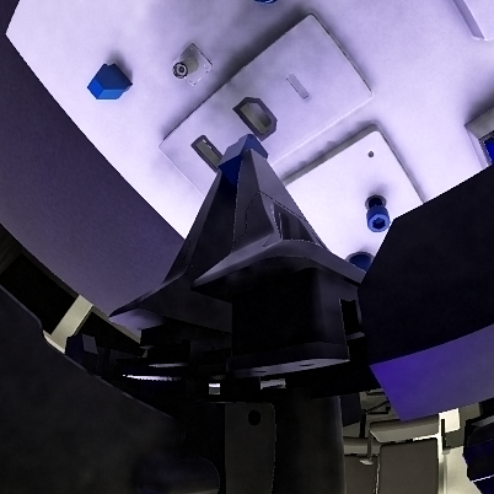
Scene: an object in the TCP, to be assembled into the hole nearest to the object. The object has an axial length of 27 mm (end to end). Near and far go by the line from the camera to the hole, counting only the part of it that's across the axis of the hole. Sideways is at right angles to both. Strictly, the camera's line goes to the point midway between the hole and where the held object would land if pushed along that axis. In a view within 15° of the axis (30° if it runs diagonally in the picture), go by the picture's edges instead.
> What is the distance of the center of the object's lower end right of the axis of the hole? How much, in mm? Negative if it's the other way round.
+7

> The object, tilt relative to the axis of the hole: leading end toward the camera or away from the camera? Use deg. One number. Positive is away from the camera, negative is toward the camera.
-2.9

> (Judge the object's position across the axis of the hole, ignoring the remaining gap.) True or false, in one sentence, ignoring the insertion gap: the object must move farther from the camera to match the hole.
False, it must not move farther from the camera.

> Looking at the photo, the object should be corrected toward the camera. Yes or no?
Yes

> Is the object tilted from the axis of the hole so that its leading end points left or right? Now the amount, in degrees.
3.2 degrees left
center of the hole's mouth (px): (257, 117)
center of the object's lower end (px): (254, 148)
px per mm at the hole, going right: 1.9
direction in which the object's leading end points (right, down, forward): [0.19, -0.56, 0.81]
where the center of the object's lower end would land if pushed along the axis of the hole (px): (260, 136)
